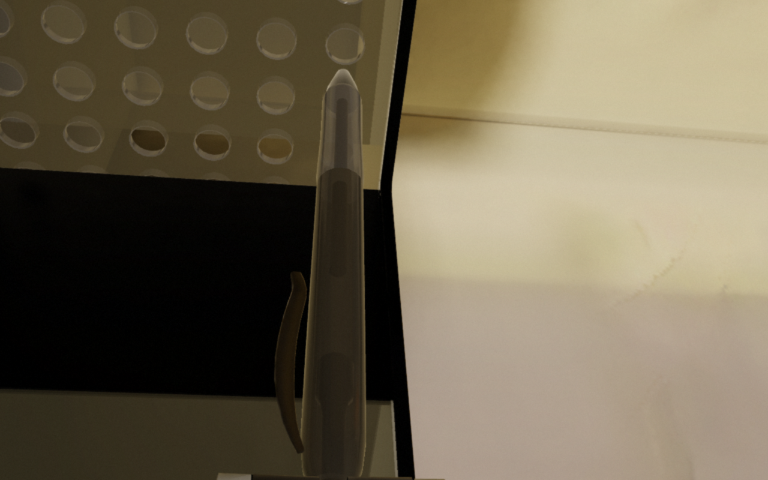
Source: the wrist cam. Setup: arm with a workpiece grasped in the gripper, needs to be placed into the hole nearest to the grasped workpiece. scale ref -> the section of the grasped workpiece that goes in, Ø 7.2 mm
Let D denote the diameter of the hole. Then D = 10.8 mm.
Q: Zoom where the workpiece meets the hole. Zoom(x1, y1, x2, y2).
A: zoom(250, 10, 420, 180)
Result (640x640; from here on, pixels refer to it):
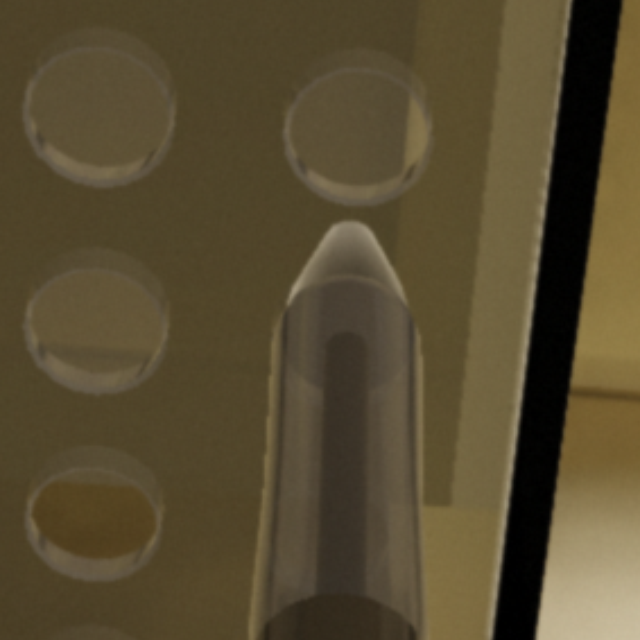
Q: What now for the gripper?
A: It's lined up and straight, so push it straight in.
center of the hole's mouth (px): [358, 137]
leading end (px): [350, 237]
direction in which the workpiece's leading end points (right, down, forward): [-0.03, -0.64, 0.77]
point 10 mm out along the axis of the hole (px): [358, 198]
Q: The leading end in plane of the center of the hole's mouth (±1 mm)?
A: no
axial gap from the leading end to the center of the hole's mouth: 1.62 cm
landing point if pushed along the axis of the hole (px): [351, 136]
